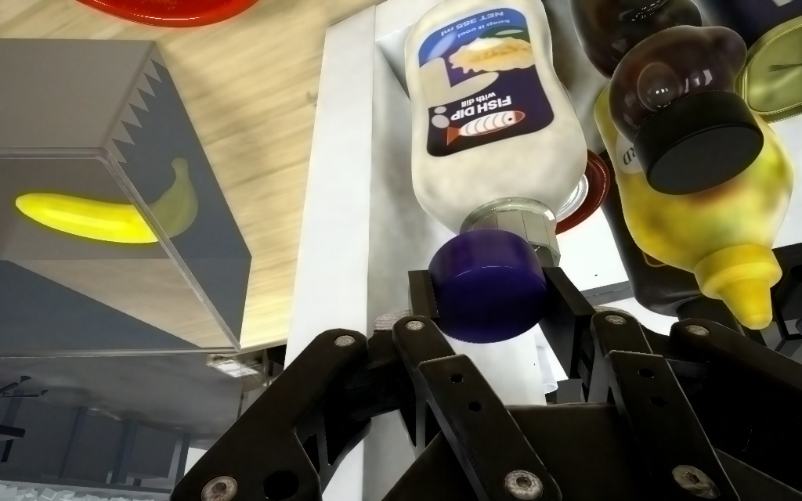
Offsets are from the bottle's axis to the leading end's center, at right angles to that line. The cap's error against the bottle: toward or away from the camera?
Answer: Toward
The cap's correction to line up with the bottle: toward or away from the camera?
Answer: Away
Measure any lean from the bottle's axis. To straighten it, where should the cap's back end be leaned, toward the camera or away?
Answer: It should be leaned away from the camera.
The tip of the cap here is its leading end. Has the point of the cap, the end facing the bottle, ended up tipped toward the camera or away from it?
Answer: Away from it
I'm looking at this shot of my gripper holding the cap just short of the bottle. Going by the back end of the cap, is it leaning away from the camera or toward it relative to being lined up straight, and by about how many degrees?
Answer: Toward the camera, 13°
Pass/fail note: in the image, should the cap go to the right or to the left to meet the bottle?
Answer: To the right
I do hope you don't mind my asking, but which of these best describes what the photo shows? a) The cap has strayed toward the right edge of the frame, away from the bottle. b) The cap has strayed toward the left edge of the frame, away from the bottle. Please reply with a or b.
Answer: b
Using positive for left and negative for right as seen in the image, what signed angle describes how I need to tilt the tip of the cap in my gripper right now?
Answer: -4°
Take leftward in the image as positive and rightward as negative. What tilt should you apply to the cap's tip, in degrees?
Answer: -4°
